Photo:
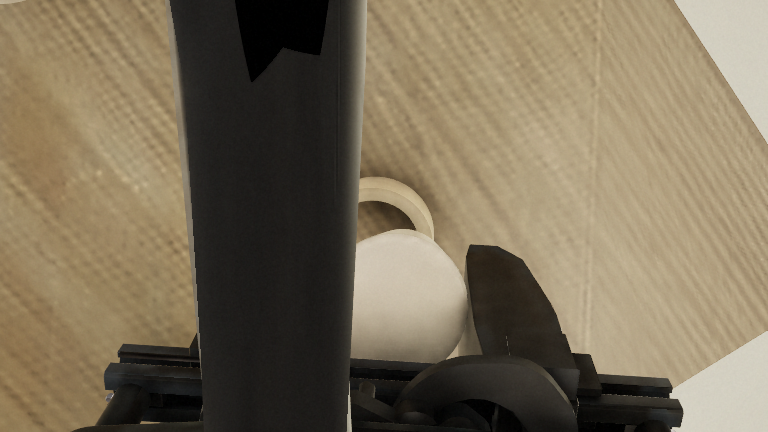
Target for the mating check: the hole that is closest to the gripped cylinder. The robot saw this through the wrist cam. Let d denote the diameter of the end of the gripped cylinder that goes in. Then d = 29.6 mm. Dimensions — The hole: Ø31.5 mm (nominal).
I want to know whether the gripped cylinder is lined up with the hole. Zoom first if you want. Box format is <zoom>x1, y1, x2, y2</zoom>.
<zoom>210, 12, 630, 432</zoom>
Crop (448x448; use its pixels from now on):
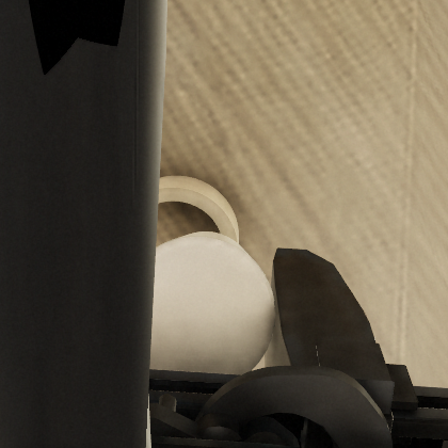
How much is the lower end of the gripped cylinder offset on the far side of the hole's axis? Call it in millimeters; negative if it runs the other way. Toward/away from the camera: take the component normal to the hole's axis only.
0.4
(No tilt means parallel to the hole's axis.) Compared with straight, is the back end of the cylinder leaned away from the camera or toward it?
Toward the camera
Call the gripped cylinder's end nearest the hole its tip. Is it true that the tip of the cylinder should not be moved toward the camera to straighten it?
No
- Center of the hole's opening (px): (173, 249)
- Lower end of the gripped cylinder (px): (205, 280)
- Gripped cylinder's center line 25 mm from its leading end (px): (202, 287)
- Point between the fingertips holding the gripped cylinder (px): (200, 290)
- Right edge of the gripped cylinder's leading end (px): (254, 289)
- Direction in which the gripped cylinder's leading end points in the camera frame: [0.06, 0.00, 1.00]
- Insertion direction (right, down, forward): [0.07, -0.29, 0.95]
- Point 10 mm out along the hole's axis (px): (171, 260)
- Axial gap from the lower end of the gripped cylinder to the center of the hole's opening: 20.6 mm
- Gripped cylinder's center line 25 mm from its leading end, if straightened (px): (201, 314)
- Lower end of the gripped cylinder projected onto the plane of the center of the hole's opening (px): (208, 257)
